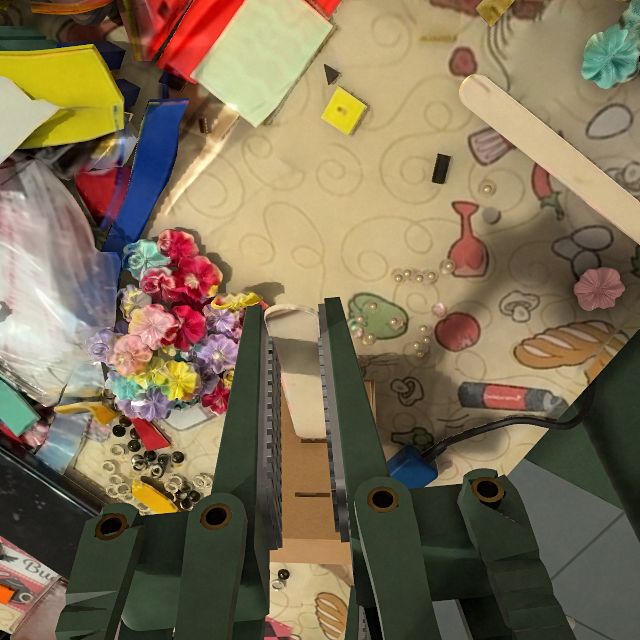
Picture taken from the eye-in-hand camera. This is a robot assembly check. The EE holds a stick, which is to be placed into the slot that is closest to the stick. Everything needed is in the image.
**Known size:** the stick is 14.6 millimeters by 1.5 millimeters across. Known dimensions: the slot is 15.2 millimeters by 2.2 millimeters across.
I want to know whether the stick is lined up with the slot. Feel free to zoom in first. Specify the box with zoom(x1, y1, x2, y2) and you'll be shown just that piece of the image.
zoom(260, 350, 370, 460)
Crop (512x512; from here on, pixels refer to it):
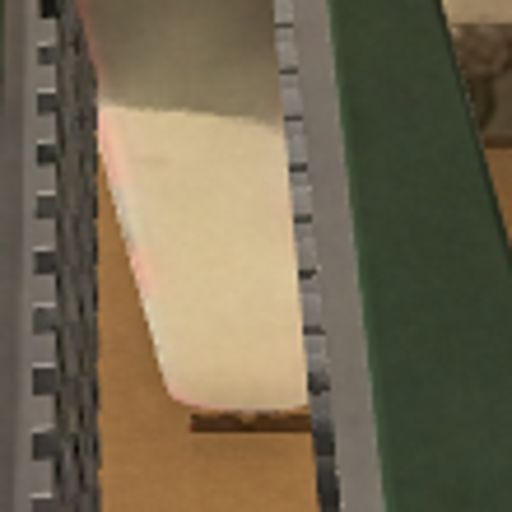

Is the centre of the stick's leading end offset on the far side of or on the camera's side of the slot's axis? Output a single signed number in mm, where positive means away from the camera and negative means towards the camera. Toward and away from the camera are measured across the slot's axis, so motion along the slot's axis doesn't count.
2.4

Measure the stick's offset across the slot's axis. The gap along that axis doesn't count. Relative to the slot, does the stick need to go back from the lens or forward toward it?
Forward toward the lens, 2.4 mm.

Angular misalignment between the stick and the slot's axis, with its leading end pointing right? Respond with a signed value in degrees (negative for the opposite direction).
-0.4

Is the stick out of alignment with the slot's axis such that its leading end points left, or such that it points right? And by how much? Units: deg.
left, 0.4 deg

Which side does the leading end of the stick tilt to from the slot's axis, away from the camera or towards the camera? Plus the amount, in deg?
away, 19.1 deg

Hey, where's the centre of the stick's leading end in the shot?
(246, 405)

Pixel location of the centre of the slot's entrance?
(265, 423)

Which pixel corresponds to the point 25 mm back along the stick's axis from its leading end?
(234, 338)

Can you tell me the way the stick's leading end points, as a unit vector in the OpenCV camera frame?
[0.03, 0.42, 0.91]

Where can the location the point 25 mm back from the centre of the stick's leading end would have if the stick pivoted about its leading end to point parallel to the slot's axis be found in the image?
(216, 258)

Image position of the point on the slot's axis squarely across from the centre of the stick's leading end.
(265, 422)
